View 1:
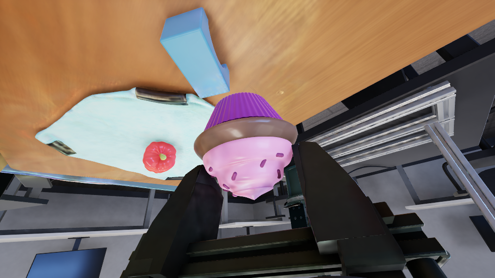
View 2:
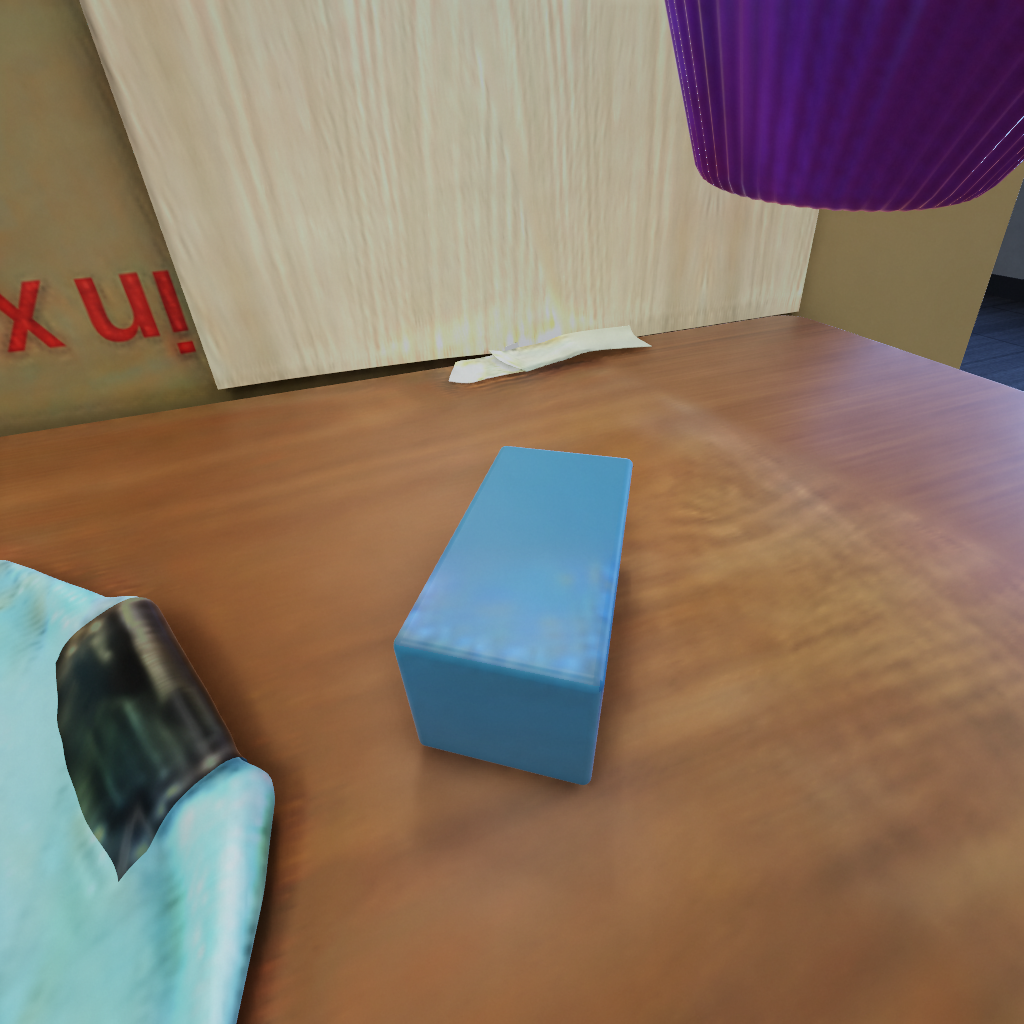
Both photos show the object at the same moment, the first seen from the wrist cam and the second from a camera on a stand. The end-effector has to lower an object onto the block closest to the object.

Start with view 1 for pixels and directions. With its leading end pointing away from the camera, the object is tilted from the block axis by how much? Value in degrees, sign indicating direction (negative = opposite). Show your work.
Leading end at x=240, y=107
50 mm back along its center line: x=253, y=195
If it were straight, that would be at x=247, y=194
The difference has a component of 2.8 px farther from the camera
At about 0.59 px/mm, that's 2.8 / 0.59 = 4.7 mm
Its rear end leans asin(4.7 / 50) = 5° that way, so its leading end points closer to the camera
Answer: -5
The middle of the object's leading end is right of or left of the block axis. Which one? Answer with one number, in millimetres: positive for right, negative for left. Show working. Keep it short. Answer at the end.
Leading end at x=240, y=107, block at x=200, y=71
Gap along the axis ≈ 51.7 mm
Pushed straight on, it lands at x=236, y=52
Its miss has a component of 36.3 px right
Scale that way ≈ 1.33 px/mm
Offset = 36.3 / 1.33 = 27.3 mm
Answer: 27.3
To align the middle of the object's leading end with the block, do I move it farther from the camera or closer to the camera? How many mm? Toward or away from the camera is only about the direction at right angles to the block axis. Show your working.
View 1: leading end at x=240, y=107, block at x=200, y=71
View 2: leading end at x=828, y=182, block at x=537, y=529
Let g be the gap along the axis, d the offset away from view 1's camera, and s the offset to the right in view 1
s ≈ 27.4 mm
In view 1 it looks 15.6 mm out along the axis: 0.64 g + 0.76 d - 0.11 s = 15.6
In view 2 it looks 40.4 mm out along the axis: 0.78 g - 0.52 d - 0.36 s = 40.4
Solving: g = 51.7 mm, d = -19.1 mm
Answer: farther, 19.1 mm
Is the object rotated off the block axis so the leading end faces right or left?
left
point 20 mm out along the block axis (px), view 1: x=198, y=89
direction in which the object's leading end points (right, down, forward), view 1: [-0.14, -0.91, 0.38]
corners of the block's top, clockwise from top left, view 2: x=500, y=442, x=634, y=455, x=604, y=688, x=387, y=644
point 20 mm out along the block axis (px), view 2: x=537, y=430
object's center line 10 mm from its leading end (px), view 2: x=869, y=66
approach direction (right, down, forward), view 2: [0.03, 0.80, 0.60]
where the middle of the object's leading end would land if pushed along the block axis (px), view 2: x=726, y=529
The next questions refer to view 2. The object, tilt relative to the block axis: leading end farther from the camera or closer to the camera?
farther
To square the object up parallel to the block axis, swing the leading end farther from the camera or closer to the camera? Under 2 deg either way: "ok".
closer
